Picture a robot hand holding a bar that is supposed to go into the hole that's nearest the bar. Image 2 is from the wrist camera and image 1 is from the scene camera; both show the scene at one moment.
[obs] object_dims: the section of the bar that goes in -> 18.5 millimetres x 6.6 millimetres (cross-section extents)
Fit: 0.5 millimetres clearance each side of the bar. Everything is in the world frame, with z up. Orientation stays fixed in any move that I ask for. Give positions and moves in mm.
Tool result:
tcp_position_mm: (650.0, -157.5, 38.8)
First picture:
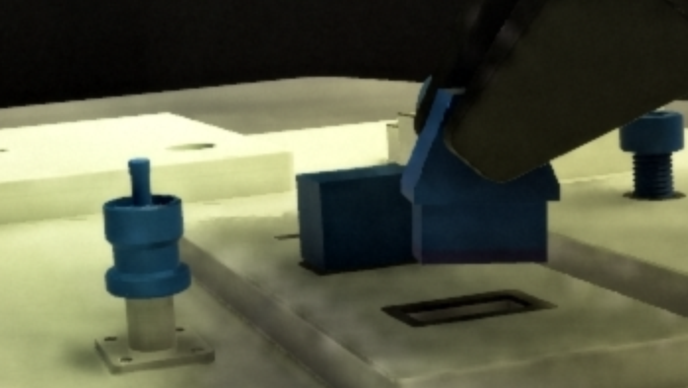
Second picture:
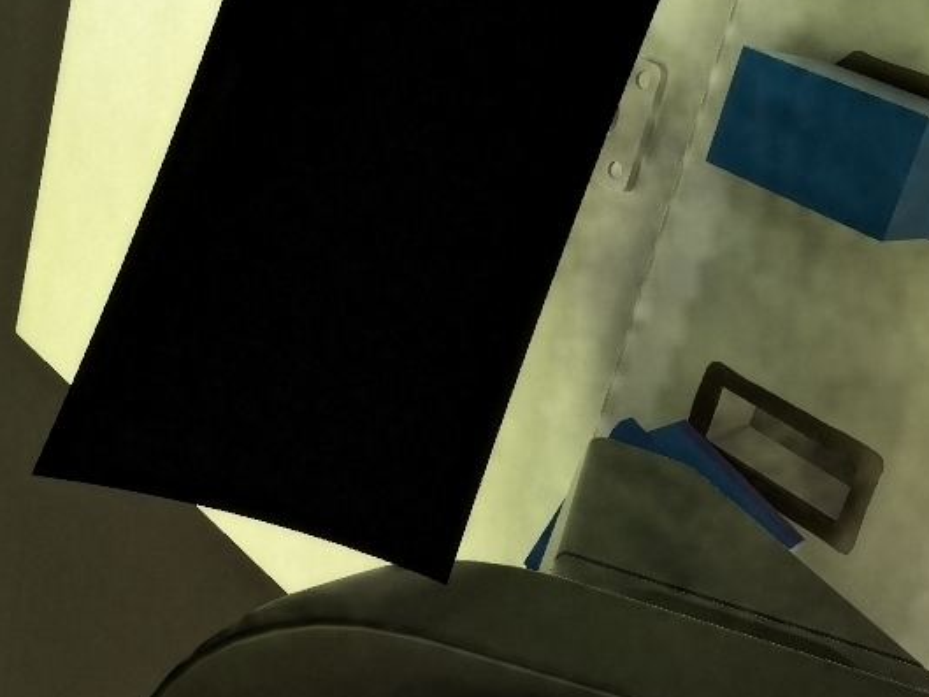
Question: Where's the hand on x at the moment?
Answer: 650.0
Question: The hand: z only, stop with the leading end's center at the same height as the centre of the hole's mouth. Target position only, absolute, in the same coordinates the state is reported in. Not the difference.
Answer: (650.0, -157.5, 30.3)
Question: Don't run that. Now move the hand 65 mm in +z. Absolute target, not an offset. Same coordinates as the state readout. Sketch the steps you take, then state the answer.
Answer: Now at (650.0, -157.5, 38.8)
Move by (0.0, 0.0, 65.0)
x: 650.0 + 0.0 = 650.0
y: -157.5 + 0.0 = -157.5
z: 38.8 + 65.0 = 103.8
Final answer: (650.0, -157.5, 103.8)
